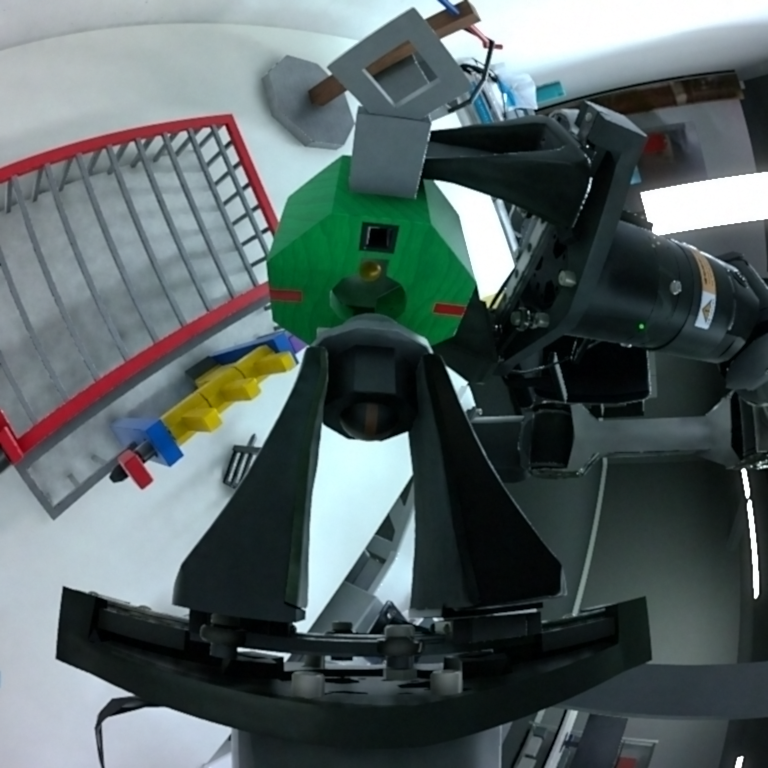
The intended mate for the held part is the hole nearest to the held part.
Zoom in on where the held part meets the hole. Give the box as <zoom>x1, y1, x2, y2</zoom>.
<zoom>230, 160, 540, 470</zoom>
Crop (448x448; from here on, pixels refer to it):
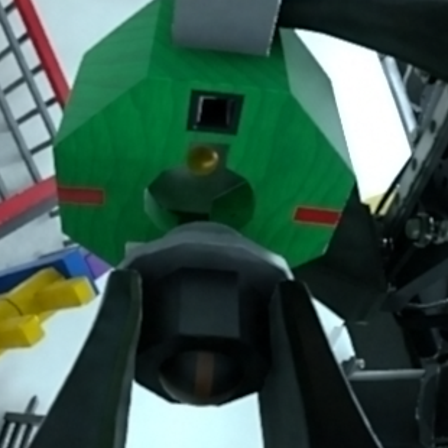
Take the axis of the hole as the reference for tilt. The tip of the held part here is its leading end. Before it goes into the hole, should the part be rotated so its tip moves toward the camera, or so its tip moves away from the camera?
It should be rotated so its tip moves toward the camera.
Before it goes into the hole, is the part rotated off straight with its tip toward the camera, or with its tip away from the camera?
It's rotated with its tip away from the camera.
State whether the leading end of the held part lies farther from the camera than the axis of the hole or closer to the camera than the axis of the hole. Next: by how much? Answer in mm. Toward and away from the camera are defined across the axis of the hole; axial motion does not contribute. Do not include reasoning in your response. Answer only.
8.0 mm farther
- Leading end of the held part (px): (203,254)
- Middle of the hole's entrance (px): (200,203)
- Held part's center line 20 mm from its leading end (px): (202,325)
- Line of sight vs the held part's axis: 46°
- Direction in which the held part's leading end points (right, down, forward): [-0.01, -0.80, 0.60]
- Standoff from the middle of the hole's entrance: 8.6 mm
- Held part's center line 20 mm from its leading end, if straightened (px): (202,329)
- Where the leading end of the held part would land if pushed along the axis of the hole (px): (204,227)
